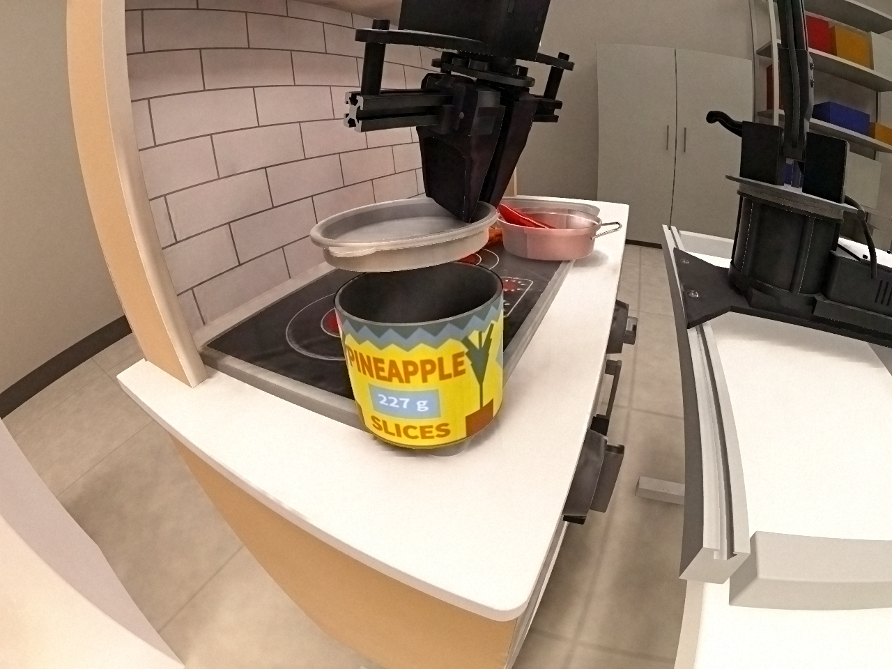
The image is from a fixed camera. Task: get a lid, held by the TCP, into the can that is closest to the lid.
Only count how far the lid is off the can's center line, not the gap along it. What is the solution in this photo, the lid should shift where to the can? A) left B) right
B

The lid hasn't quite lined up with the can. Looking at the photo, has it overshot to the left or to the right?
It has overshot to the left.

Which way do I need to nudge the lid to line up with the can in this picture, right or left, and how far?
Right, 2.7 mm
